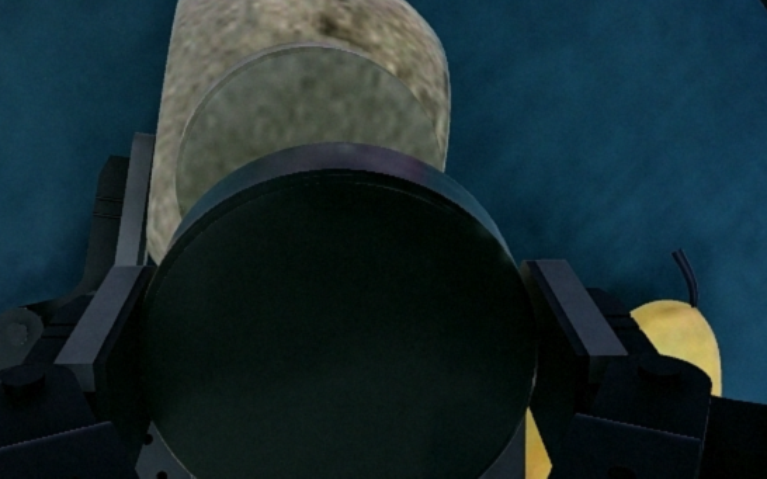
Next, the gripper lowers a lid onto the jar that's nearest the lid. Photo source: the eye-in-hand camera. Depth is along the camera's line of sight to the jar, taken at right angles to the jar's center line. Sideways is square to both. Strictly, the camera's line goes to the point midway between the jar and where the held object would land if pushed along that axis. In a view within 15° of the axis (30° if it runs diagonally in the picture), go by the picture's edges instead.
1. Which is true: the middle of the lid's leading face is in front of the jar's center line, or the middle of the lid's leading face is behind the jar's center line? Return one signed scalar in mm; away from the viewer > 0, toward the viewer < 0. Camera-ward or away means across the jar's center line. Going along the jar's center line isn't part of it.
+14

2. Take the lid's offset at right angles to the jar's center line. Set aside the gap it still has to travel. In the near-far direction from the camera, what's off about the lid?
It's too far from the camera.

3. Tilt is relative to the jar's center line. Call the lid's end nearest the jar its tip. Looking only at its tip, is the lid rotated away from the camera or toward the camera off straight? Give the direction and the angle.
Toward the camera, 2°

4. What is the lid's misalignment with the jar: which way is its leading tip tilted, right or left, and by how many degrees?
Right, 8 degrees

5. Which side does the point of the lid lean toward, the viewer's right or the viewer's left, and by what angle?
The viewer's right, 8°
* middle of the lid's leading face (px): (337, 314)
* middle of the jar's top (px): (311, 183)
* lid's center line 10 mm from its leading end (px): (337, 342)
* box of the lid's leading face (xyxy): [156, 140, 517, 468]
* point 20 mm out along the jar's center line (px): (322, 206)
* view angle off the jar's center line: 13 degrees

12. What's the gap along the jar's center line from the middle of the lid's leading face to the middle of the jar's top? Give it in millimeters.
Hard to tell when looking along the axis: about 35 to 54 mm. A side view would settle it.
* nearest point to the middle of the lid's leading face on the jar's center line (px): (333, 230)
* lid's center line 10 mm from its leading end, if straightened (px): (345, 336)
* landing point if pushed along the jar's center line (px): (315, 252)
